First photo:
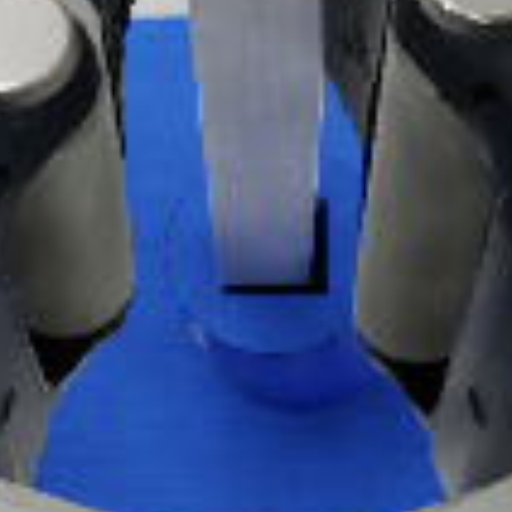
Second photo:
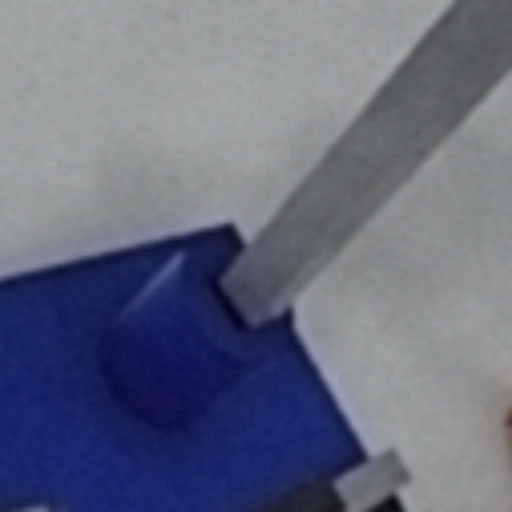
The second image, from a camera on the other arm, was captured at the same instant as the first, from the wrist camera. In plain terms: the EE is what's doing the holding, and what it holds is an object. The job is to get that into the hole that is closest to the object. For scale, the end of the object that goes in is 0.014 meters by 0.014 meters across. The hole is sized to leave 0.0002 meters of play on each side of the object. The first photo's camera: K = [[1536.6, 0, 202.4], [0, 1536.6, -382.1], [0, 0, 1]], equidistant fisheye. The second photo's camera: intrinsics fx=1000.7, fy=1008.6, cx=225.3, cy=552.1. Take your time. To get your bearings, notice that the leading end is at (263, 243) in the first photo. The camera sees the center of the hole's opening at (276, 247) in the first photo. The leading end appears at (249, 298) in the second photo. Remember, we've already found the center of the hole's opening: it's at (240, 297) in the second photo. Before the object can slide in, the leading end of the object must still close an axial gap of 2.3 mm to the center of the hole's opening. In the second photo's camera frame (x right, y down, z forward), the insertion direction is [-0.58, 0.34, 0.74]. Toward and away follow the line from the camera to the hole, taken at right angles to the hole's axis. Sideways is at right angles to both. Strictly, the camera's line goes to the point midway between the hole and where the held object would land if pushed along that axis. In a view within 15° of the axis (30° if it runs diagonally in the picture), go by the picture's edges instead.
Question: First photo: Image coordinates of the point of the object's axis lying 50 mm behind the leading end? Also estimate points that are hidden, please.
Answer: (261, 124)
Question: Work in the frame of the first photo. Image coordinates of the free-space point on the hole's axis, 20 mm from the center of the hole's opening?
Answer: (262, 202)
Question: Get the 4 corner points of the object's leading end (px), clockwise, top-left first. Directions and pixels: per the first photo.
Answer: (219, 202), (307, 201), (309, 284), (218, 285)
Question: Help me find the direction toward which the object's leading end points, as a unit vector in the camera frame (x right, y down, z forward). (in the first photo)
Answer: [0.04, 0.66, 0.75]
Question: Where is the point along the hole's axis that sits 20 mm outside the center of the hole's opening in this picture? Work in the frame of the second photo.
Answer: (290, 252)
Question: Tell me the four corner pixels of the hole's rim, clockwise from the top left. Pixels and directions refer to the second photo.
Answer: (205, 276), (244, 265), (274, 317), (236, 330)
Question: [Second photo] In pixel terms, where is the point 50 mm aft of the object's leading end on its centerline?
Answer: (380, 152)
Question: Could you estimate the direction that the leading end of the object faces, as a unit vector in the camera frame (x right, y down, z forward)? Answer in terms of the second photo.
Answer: [-0.54, 0.44, 0.72]
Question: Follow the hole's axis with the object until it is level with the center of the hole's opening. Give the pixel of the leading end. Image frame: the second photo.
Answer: (244, 303)
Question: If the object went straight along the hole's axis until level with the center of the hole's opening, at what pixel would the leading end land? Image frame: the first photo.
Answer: (265, 248)
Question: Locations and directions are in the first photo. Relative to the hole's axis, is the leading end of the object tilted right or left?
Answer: Left
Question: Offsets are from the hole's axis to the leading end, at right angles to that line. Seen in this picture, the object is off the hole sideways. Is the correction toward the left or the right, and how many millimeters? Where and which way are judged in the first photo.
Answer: Toward the right, 1.7 mm
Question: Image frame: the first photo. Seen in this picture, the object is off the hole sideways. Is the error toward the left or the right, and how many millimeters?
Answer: Toward the left, 1.7 mm
